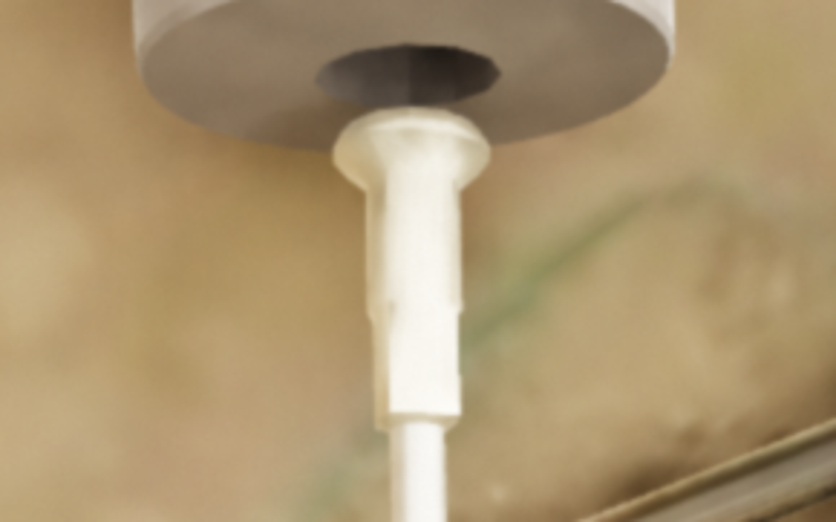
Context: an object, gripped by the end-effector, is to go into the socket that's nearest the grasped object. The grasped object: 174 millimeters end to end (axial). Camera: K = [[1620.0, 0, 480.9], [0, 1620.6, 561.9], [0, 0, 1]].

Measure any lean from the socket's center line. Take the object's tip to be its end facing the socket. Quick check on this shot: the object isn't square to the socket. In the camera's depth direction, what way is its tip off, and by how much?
Away from the camera, 6°

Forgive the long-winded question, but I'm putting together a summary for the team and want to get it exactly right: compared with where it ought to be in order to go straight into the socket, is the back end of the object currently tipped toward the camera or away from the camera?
Toward

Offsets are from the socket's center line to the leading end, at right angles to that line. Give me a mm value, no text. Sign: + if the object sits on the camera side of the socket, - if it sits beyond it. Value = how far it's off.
-4.1
